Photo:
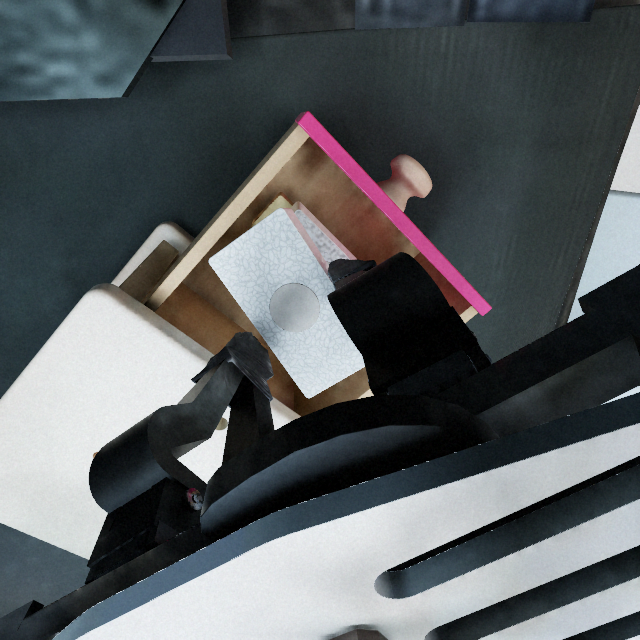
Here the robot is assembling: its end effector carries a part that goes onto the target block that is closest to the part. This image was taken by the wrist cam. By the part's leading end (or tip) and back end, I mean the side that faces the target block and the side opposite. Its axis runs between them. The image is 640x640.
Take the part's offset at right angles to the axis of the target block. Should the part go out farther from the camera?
Yes
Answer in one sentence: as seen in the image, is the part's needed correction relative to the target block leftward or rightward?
Its needed correction is rightward.
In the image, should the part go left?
No
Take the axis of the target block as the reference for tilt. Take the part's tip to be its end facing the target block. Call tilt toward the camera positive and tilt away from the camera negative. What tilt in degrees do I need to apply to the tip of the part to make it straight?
+13°
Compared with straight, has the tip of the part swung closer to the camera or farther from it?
farther
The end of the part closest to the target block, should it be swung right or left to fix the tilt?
It should be swung left.
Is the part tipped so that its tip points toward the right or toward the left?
Its tip points toward the right.
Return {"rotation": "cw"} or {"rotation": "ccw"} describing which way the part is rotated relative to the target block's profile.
{"rotation": "cw"}
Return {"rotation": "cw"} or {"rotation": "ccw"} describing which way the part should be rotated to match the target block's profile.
{"rotation": "ccw"}
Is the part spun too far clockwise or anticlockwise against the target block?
clockwise
